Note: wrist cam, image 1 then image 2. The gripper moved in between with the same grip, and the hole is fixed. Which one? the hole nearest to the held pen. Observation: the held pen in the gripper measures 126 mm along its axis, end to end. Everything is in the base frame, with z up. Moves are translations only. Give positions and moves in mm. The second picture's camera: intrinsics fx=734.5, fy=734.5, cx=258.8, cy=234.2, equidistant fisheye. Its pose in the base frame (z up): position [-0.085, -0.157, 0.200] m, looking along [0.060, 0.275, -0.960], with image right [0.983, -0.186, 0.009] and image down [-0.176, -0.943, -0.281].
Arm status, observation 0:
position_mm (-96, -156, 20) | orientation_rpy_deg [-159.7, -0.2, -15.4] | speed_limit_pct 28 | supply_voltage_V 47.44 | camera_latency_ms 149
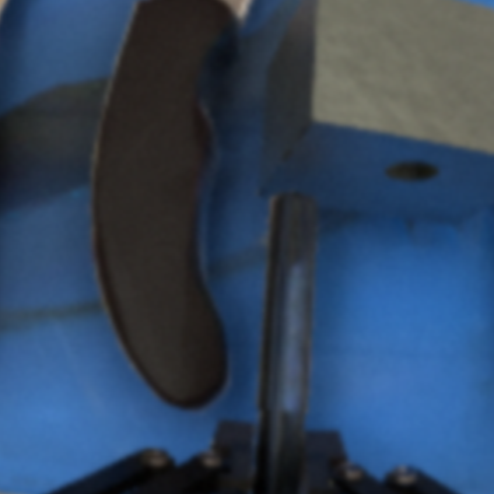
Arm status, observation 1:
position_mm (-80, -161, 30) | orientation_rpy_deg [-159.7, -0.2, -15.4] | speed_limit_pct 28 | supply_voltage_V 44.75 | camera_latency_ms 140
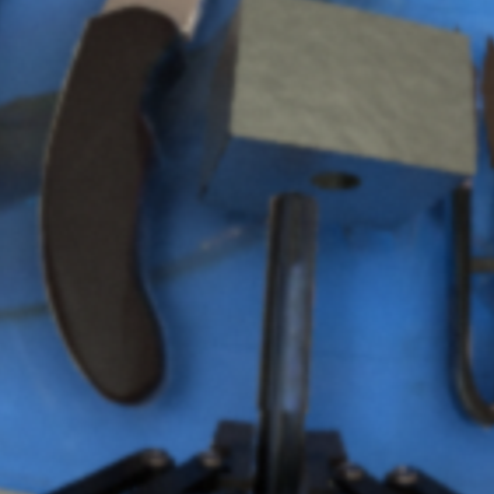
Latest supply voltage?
44.75 V

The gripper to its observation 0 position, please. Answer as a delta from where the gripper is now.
(-16, 5, -10)
